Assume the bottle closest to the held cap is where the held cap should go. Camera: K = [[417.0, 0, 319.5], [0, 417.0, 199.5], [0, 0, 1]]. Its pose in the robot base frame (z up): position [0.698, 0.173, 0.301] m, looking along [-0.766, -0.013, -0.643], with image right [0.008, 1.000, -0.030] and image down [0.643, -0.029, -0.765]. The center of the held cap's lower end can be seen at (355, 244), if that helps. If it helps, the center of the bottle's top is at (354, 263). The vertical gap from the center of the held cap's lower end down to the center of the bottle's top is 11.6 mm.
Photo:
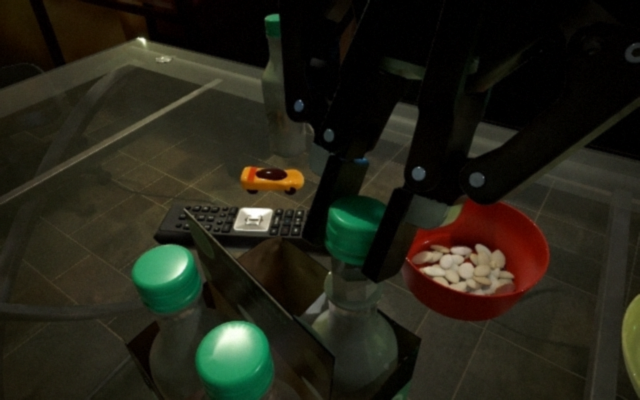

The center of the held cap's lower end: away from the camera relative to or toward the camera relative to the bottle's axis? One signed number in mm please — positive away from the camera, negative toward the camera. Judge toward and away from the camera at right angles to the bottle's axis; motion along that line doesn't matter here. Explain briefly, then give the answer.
Leading end at (355, 244), bottle at (354, 263)
Gap along the axis ≈ 11.6 mm
Pushed straight on, it lands at (355, 263)
Its miss has a component of 0.4 px toward the camera
Scale that way ≈ 1.78 px/mm
Offset = 0.4 / 1.78 = 0.2 mm
=> -0.2
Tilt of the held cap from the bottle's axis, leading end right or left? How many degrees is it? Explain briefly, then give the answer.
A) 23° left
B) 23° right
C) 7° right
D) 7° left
Leading end at (355, 244)
10 mm back along its center line: (359, 224)
If it were straight, that would be at (356, 227)
The difference has a component of 3.1 px right
At about 2.55 px/mm, that's 3.1 / 2.55 = 1.2 mm
Its rear end leans asin(1.2 / 10) = 7° that way, so its leading end points left
=> D
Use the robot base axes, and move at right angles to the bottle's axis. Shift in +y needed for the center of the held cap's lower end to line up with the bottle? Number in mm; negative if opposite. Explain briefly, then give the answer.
Move right ≈ -0.3 mm, along [0.10, 1.00, 0.00]
Move away from the camera ≈ 0.2 mm, along [-1.00, 0.10, 0.00]
y: -0.3 × 1.0 + 0.2 × 0.1 = -0.3 mm
=> -0.3
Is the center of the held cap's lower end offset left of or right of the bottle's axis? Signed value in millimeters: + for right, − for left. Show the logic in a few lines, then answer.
Leading end at (355, 244), bottle at (354, 263)
Gap along the axis ≈ 11.6 mm
Pushed straight on, it lands at (355, 263)
Its miss has a component of 0.7 px right
Scale that way ≈ 2.36 px/mm
Offset = 0.7 / 2.36 = 0.3 mm
=> 0.3
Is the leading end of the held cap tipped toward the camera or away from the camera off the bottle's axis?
Toward
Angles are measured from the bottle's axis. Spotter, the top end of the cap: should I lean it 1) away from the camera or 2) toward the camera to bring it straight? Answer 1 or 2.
2
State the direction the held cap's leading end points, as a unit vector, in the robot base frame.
[0.14, -0.14, -0.98]
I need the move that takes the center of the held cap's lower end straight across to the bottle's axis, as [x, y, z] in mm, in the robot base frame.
[-0.3, -0.3, 0.0]
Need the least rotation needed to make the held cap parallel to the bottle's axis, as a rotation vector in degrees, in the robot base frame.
[8, 8, 0]
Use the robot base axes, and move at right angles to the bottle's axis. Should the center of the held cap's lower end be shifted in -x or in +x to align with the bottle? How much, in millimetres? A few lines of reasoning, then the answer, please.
Move right ≈ -0.3 mm, along [0.10, 1.00, 0.00]
Move away from the camera ≈ 0.2 mm, along [-1.00, 0.10, 0.00]
x: -0.3 × 0.1 + 0.2 × -1.0 = -0.2 mm
=> -x, 0.2 mm
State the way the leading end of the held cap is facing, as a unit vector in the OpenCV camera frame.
[-0.11, 0.84, 0.52]
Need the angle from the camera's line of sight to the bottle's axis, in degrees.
41°
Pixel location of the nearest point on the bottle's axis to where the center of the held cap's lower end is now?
(355, 244)
